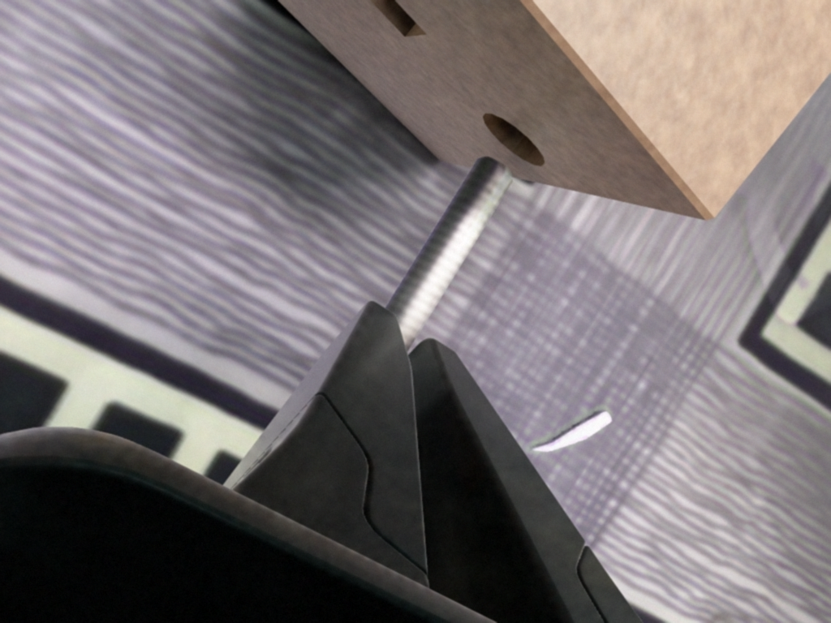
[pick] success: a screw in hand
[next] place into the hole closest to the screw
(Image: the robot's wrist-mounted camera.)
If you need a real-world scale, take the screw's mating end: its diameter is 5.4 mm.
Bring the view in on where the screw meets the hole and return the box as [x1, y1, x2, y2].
[350, 70, 630, 350]
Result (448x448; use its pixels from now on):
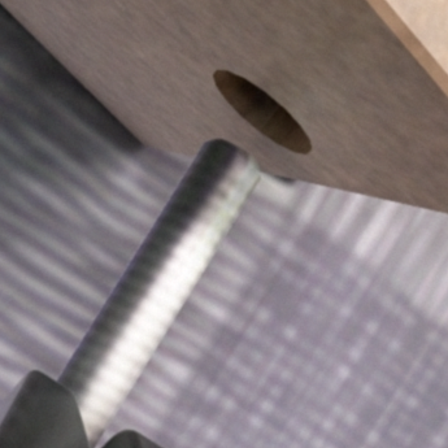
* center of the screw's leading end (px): [237, 152]
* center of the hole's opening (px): [262, 112]
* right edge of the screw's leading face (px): [265, 170]
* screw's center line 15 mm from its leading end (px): [140, 309]
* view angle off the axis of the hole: 74°
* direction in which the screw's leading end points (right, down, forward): [0.53, -0.85, 0.03]
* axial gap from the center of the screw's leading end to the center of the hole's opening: 0.24 cm
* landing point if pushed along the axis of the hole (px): [255, 130]
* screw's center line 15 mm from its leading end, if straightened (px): [120, 295]
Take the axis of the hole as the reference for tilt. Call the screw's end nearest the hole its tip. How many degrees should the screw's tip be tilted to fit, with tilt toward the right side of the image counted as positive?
7°
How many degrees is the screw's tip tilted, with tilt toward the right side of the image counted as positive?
-7°
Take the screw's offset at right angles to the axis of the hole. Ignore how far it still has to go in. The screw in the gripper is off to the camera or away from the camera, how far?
Away from the camera, 5.3 mm.
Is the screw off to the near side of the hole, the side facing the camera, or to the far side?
far
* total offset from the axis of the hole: 0.54 cm
